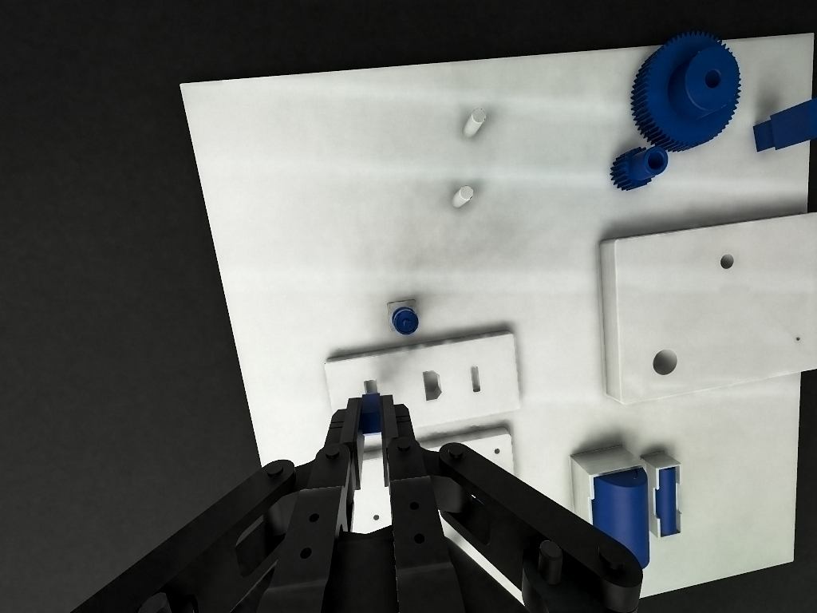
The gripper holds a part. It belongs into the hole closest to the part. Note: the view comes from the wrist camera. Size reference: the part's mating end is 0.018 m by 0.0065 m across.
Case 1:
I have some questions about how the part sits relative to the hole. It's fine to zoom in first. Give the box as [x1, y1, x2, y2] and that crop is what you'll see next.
[310, 350, 420, 460]
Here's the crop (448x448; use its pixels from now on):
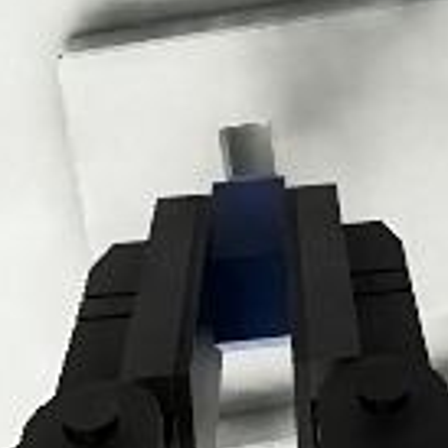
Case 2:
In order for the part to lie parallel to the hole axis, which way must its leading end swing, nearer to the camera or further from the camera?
nearer
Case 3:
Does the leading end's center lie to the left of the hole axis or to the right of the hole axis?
right
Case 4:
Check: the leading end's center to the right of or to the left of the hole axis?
right
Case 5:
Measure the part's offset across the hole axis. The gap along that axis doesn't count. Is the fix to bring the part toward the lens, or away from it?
Toward the lens, 2 mm.
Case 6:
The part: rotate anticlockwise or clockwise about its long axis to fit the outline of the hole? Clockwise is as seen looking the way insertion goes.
anticlockwise
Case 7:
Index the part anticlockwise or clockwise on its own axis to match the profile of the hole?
anticlockwise
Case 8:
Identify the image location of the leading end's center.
[255, 242]
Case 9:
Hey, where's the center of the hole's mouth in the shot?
[253, 187]
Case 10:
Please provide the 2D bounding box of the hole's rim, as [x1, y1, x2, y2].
[217, 120, 288, 253]
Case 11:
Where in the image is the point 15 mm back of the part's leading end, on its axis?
[253, 271]
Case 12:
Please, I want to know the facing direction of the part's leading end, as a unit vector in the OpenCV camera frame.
[-0.09, 0.09, 0.99]
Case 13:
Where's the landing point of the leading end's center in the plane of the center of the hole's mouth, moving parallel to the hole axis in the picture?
[257, 199]
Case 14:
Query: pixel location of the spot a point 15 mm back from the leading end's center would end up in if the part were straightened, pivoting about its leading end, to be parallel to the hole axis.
[253, 296]
